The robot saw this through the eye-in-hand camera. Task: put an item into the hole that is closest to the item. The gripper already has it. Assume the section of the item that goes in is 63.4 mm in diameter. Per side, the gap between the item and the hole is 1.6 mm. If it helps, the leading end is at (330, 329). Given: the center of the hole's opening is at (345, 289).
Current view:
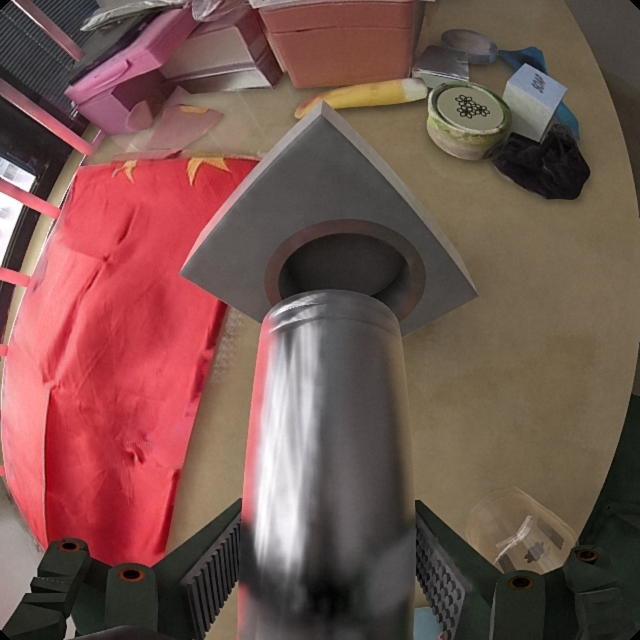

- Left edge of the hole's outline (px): (278, 291)
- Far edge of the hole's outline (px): (345, 331)
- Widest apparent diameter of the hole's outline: 134 px
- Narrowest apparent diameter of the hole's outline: 98 px
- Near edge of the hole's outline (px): (345, 232)
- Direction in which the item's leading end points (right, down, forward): [0.02, -0.84, 0.55]
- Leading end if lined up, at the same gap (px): (347, 320)

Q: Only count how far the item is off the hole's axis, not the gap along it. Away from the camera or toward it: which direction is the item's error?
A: Away from the camera.

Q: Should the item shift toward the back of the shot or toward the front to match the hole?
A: Toward the front

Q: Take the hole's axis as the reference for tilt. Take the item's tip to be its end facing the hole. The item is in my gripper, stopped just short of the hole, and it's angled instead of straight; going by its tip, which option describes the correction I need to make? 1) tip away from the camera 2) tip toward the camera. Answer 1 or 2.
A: 1

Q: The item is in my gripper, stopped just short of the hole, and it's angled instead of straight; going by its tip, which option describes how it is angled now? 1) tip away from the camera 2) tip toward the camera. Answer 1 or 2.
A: 2

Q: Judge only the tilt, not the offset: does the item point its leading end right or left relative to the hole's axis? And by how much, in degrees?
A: 0°
